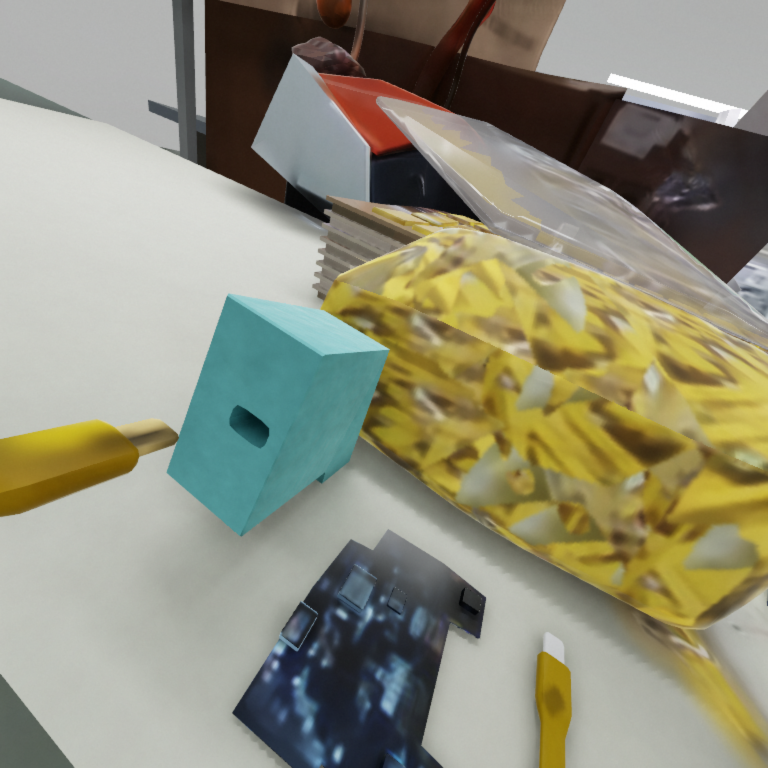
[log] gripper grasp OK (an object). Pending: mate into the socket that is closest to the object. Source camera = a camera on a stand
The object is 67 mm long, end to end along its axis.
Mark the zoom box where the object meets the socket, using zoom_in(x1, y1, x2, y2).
zoom_in(0, 240, 390, 630)
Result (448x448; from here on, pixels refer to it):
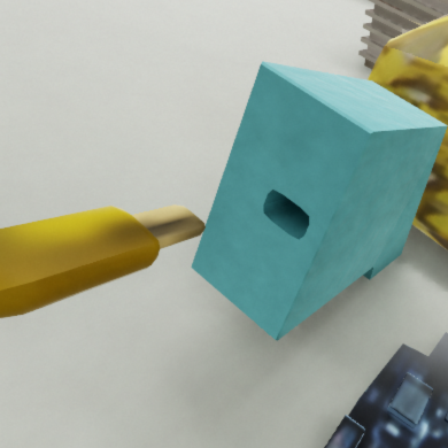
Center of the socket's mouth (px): [285, 214]
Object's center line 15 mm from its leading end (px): [51, 258]
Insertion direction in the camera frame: [0.33, -0.13, 0.94]
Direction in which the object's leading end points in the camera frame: [0.35, -0.15, 0.93]
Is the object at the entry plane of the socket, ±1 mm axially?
No
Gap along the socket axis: 23 mm
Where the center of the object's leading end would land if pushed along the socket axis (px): [301, 188]
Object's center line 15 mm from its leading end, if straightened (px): [52, 256]
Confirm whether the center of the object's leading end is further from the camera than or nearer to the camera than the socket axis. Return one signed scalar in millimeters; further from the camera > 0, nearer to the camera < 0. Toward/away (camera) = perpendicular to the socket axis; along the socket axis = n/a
-6
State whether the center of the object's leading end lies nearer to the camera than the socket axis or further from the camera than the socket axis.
Nearer
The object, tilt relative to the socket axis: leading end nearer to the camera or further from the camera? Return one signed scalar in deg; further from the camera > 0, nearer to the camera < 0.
-1
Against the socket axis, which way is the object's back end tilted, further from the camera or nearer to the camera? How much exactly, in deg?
Further, 1 degree
